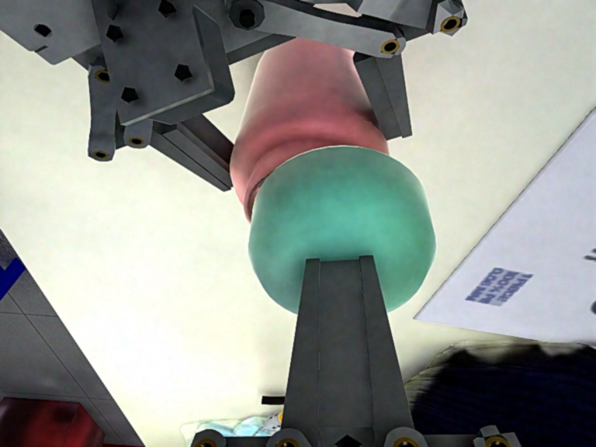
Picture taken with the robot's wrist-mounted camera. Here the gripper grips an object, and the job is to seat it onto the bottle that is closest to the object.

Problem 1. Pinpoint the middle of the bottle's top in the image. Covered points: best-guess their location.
(307, 212)
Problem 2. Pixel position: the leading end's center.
(338, 214)
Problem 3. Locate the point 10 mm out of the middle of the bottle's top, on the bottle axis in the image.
(306, 228)
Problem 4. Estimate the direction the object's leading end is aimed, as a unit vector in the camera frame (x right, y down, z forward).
[0.05, -0.67, 0.74]
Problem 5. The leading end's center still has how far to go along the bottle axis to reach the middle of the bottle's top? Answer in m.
0.0039 m
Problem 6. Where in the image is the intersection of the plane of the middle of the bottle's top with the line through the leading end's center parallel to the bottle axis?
(338, 208)
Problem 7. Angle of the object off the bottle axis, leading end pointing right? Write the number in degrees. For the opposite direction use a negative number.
-1
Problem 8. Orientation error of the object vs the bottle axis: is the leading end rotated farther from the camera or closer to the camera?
farther
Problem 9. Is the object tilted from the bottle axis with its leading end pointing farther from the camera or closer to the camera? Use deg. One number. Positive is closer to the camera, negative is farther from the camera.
-4
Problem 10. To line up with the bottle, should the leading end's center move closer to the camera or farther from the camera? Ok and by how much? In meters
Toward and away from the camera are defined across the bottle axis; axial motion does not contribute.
0.0030 m farther
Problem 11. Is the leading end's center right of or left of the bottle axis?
right
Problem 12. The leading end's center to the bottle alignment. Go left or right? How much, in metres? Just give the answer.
0.0138 m left
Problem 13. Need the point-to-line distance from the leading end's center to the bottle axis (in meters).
0.0141
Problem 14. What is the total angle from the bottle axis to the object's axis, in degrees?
4
